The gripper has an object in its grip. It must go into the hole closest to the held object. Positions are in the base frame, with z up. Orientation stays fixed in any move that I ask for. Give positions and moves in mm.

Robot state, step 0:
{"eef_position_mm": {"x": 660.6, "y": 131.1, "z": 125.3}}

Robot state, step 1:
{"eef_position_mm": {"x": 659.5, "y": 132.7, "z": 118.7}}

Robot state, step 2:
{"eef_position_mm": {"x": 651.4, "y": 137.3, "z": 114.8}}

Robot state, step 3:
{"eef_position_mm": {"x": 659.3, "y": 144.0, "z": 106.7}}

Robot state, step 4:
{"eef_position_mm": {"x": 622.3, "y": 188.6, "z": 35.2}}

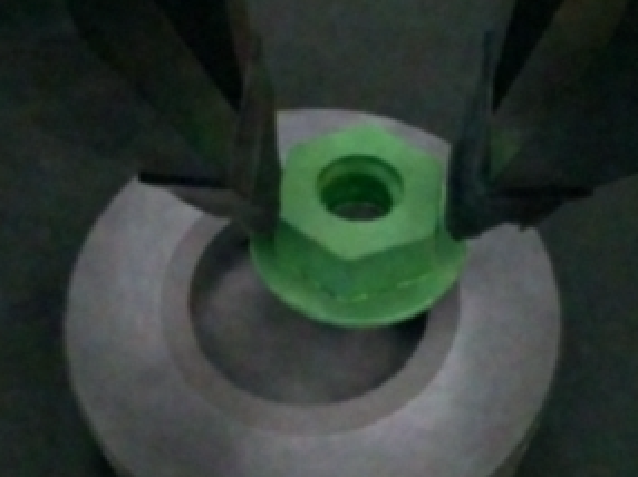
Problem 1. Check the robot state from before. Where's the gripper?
{"x": 622.3, "y": 188.6, "z": 35.2}
